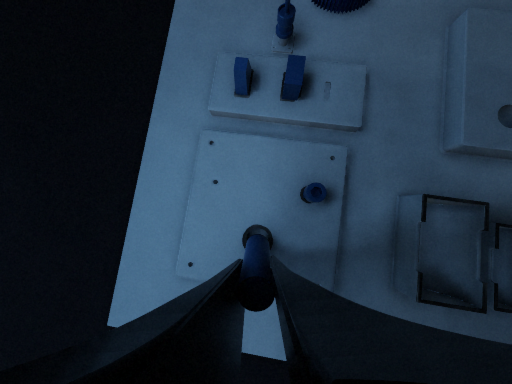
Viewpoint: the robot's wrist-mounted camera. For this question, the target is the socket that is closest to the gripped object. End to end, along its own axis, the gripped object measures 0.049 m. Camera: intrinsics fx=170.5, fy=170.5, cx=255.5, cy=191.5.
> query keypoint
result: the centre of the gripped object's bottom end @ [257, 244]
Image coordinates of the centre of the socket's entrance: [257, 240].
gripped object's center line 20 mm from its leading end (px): [257, 259]
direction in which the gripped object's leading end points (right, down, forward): [0.03, -0.11, 0.99]
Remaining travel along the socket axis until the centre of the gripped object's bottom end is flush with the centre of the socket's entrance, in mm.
Hard to tell from nearly end-on: probably 0 to 11 mm. A side view would settle it.
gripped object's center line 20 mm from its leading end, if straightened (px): [256, 251]
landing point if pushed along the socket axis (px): [257, 243]
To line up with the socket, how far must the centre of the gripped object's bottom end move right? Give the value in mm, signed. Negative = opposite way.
0
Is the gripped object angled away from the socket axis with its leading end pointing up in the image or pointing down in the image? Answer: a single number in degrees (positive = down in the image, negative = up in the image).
-12
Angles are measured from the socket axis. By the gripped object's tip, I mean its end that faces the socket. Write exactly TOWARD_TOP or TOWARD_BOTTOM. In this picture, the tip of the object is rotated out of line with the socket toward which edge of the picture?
TOWARD_TOP
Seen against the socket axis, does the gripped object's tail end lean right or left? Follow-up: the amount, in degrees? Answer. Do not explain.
1° right
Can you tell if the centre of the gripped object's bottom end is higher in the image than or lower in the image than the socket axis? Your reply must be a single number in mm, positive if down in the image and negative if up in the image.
2
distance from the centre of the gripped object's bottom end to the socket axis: 2 mm
